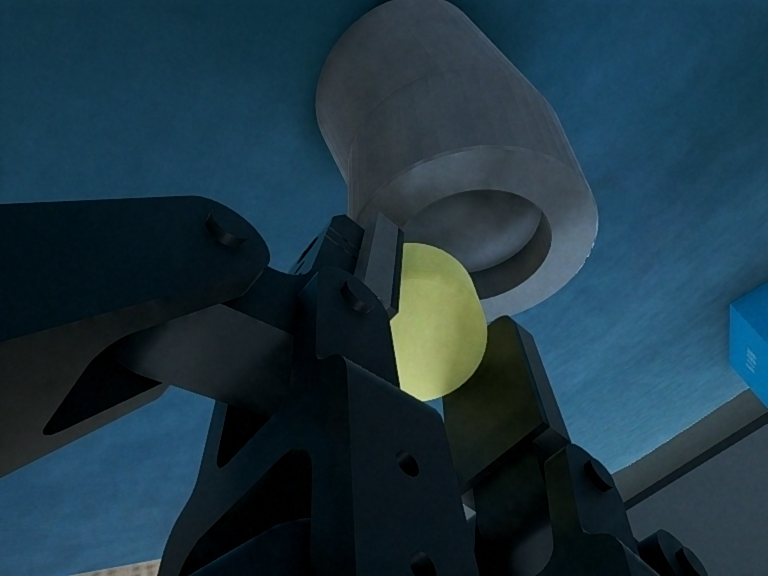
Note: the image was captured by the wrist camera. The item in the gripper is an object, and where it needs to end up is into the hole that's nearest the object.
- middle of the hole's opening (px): (472, 251)
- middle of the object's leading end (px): (409, 306)
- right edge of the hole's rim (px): (551, 239)
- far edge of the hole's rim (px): (476, 300)
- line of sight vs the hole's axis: 46 degrees
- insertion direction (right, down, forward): [-0.05, -0.75, 0.66]
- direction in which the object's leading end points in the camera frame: [0.00, -0.37, 0.93]
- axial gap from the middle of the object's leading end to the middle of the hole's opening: 10 mm
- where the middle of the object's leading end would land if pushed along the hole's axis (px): (406, 275)
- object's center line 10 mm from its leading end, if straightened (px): (413, 342)

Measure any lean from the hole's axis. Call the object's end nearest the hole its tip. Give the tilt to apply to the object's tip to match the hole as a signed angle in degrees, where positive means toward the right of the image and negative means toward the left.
+2°

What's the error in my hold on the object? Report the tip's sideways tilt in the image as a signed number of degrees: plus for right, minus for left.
-2°

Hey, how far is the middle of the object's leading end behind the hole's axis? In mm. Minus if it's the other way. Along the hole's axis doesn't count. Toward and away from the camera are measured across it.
5

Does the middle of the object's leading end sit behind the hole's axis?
yes

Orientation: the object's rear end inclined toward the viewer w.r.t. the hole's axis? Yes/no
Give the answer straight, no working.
yes

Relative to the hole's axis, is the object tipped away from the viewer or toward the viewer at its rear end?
toward

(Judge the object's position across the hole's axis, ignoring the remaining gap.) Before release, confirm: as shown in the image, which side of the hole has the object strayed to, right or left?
Left

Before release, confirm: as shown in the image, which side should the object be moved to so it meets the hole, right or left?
Right
